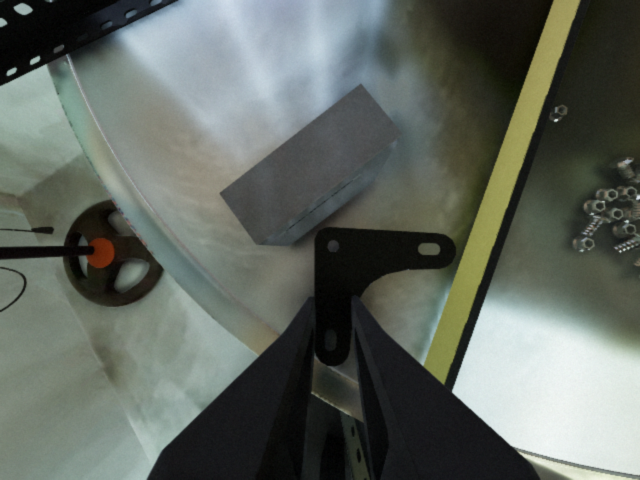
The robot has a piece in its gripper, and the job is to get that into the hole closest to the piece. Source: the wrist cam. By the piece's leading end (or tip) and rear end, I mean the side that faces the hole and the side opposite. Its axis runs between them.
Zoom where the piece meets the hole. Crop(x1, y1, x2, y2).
crop(160, 130, 400, 370)
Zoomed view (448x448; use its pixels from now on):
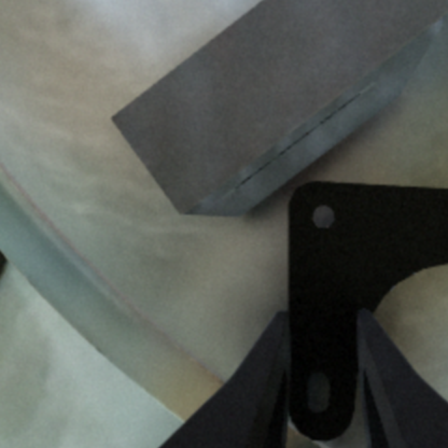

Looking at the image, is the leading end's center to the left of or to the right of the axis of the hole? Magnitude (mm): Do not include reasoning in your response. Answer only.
left, 8.5 mm

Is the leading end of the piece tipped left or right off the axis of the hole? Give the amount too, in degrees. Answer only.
left, 6°

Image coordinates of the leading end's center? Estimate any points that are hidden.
(296, 188)

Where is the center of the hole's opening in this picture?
(297, 141)

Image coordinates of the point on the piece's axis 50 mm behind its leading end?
(416, 315)

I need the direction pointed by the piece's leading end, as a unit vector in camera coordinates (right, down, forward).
[-0.68, -0.73, 0.05]

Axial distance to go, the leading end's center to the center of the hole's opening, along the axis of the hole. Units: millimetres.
10.9 mm

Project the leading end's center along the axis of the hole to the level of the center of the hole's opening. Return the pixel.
(274, 158)

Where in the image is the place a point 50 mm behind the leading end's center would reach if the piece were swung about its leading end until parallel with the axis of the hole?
(403, 329)

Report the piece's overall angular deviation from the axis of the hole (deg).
7°
